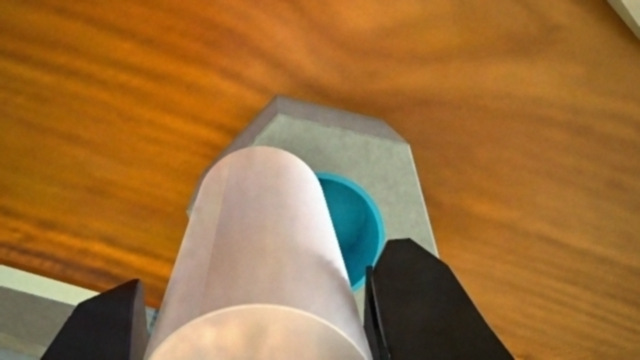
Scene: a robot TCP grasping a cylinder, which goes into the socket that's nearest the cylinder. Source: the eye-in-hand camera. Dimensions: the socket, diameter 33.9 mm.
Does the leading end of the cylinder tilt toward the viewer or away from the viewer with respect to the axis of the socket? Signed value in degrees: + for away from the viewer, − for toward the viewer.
-1
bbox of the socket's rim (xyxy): [253, 178, 378, 298]
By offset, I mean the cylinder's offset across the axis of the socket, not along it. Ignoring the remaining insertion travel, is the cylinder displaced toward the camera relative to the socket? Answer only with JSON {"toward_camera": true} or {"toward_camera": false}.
{"toward_camera": true}
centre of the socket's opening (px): [316, 239]
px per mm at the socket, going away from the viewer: 3.5
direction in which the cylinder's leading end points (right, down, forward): [-0.07, -0.25, 0.97]
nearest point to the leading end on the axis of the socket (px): [322, 267]
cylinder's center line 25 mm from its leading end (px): [260, 243]
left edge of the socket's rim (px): [253, 246]
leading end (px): [261, 208]
